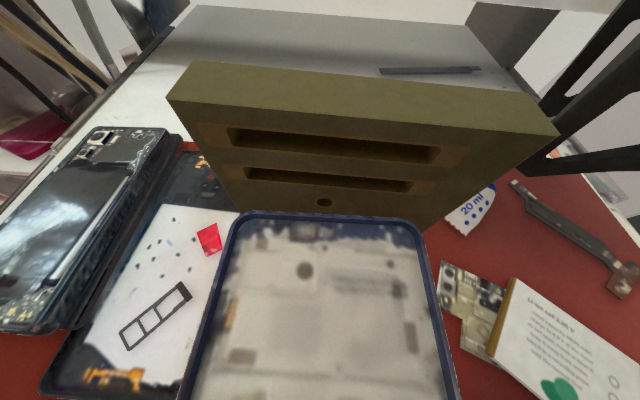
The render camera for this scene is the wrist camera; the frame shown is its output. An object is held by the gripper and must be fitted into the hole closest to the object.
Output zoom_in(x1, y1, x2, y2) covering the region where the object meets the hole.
zoom_in(190, 90, 500, 400)
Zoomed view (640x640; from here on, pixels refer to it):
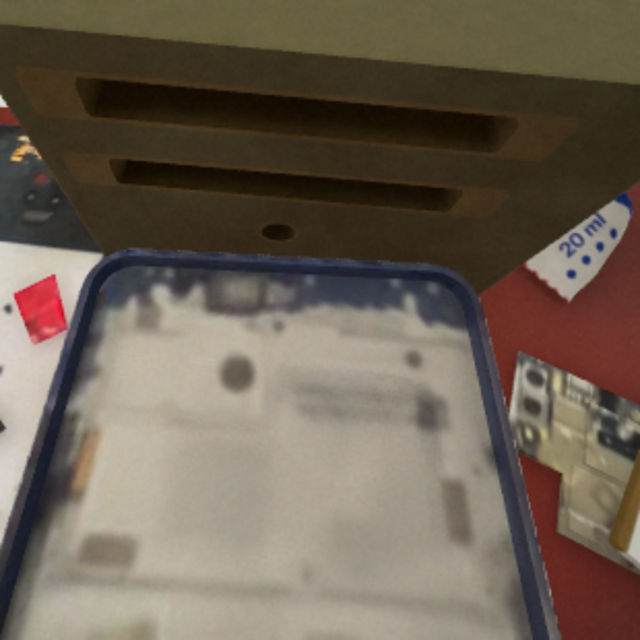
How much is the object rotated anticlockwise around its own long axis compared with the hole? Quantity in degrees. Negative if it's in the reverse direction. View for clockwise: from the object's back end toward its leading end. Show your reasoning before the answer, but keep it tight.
Across its leading end, its midline runs from (117, 253) to (448, 270)
Matched to the hole, that would run from (115, 249) to (445, 273)
So it's rolled about 3° anticlockwise
Answer: 3
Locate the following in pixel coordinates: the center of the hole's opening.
(285, 186)
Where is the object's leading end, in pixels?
(282, 262)
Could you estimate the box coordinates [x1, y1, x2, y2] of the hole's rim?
[106, 157, 466, 212]
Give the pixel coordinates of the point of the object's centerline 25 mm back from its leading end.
(277, 389)
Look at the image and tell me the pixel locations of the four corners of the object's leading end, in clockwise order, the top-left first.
(111, 243), (456, 261), (440, 279), (123, 262)
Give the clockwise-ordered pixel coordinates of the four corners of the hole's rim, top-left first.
(106, 157), (466, 189), (448, 212), (117, 183)
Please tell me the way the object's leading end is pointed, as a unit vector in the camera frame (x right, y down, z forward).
[0.05, -0.85, 0.53]
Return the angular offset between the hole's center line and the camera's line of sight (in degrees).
54
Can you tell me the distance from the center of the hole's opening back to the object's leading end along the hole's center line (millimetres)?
17.7
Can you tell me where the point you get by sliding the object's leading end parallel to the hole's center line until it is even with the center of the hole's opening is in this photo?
(285, 192)
